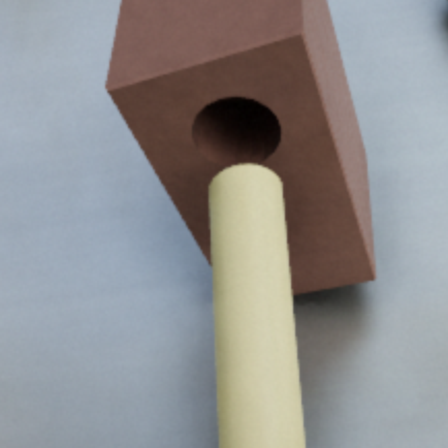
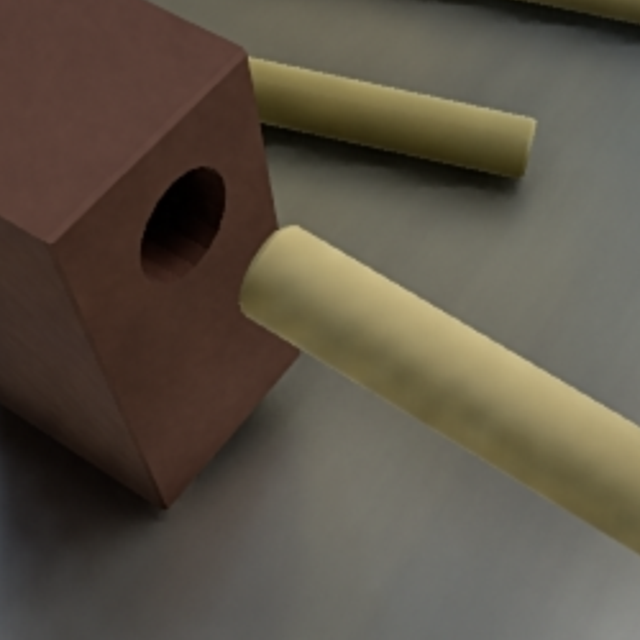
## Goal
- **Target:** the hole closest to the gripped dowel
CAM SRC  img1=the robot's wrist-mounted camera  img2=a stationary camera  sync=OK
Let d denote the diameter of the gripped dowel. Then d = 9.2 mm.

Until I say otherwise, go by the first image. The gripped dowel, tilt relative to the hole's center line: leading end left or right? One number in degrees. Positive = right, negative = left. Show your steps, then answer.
Leading end at (244, 185)
30 mm back along its center line: (259, 409)
If it were straight, that would be at (237, 396)
The difference has a component of 23.2 px right
At about 9.41 px/mm, that's 23.2 / 9.41 = 2.5 mm
Its tail end leans asin(2.5 / 30) = 5° that way, so its leading end points left
Answer: -5
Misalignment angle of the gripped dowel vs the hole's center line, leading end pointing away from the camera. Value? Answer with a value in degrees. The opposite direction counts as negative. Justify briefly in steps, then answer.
If it were straight, the gripped dowel would be seen about 45° from end-on
It's seen about 52° from end-on
Its tail end leans 52 - 45 = 7° away from the camera, so its leading end points towards the camera
Answer: -7
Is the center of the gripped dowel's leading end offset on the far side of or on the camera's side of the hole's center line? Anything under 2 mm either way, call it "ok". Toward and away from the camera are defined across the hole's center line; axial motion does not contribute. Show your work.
The first image: leading end at (244, 185), hole at (236, 134)
The second image: leading end at (266, 267), hole at (184, 226)
Let g be the gap along the axis, d the offset away from the first image's camera, and s the offset to the right in the first image
s ≈ 1.3 mm
In the first image it looks 6.1 mm out along the axis: 0.66 g + 0.75 d - 0.01 s = 6.1
In the second image it looks -0.3 mm across the axis (down is positive): 0.75 d - 0.66 s = -0.3
Solving: g = 8.4 mm, d = 0.7 mm
Answer: ok
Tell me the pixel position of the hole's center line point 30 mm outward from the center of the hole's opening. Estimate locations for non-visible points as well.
(227, 325)
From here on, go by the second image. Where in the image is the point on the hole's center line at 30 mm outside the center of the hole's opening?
(464, 383)
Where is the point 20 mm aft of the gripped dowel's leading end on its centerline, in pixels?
(457, 382)
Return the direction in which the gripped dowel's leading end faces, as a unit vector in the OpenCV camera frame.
[-0.84, -0.51, 0.18]
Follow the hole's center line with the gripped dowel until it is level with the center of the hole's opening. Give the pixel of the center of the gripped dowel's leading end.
(193, 227)
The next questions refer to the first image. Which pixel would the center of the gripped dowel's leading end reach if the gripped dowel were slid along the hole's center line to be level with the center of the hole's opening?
(246, 138)
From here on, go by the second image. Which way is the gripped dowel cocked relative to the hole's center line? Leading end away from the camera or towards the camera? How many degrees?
towards, 8 deg
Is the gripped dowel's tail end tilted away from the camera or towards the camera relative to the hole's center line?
away
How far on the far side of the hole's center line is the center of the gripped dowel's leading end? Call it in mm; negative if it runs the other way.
1.5
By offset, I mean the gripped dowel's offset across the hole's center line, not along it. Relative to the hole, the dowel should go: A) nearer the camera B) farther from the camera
A
